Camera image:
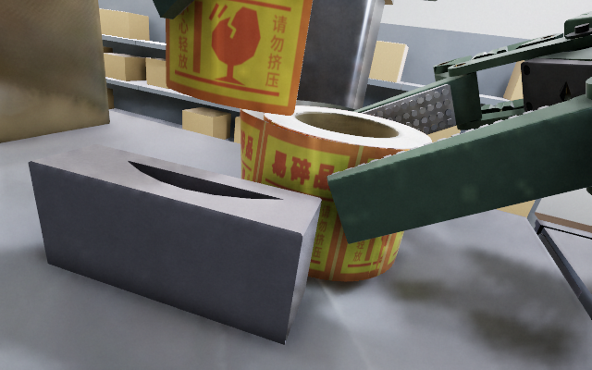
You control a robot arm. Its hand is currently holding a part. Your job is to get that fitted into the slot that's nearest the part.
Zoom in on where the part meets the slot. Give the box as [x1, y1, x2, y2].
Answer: [60, 0, 360, 300]
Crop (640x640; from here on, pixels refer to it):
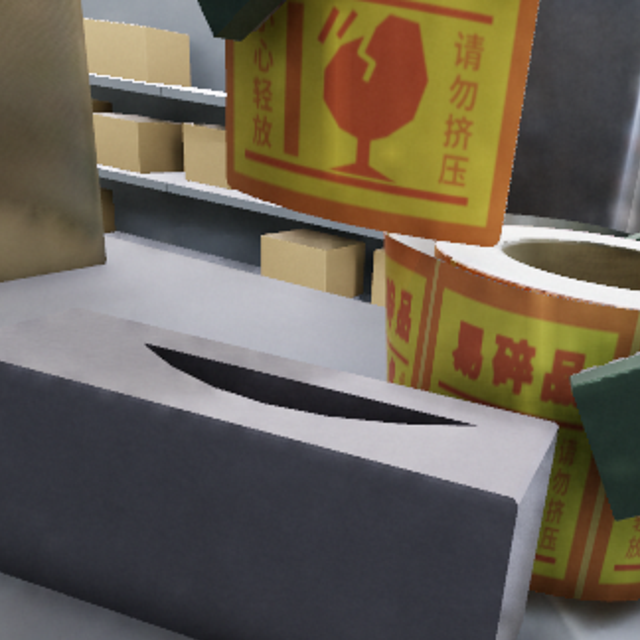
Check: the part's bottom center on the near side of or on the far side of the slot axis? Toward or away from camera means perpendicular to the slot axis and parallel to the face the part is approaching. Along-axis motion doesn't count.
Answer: Far side
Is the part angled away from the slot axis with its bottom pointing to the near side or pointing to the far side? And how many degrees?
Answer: Far side, 3 degrees
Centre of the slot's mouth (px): (284, 392)
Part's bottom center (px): (347, 219)
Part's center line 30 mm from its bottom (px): (360, 19)
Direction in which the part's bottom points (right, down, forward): [-0.16, 0.89, 0.42]
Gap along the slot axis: 19.4 mm
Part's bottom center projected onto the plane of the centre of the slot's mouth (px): (341, 328)
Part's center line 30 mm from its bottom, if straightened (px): (356, 18)
